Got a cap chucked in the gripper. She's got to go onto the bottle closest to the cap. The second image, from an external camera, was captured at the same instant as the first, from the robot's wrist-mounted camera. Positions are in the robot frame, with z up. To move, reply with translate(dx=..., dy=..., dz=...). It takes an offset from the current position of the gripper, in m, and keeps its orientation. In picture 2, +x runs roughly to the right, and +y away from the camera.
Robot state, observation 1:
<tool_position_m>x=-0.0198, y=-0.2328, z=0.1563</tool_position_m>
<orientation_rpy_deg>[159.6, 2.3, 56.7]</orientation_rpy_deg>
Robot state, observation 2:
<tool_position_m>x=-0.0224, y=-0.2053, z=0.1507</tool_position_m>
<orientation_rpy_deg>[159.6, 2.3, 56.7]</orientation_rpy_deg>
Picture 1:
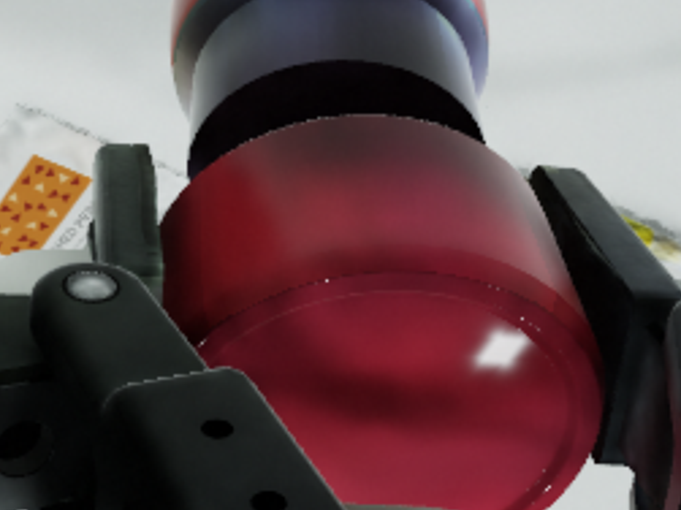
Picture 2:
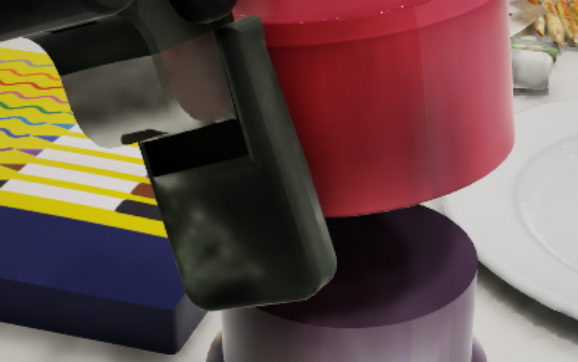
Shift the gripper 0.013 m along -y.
translate(dx=0.0000, dy=-0.0130, dz=0.0000)
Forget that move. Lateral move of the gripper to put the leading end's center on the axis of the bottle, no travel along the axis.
translate(dx=0.0001, dy=-0.0001, dz=0.0000)
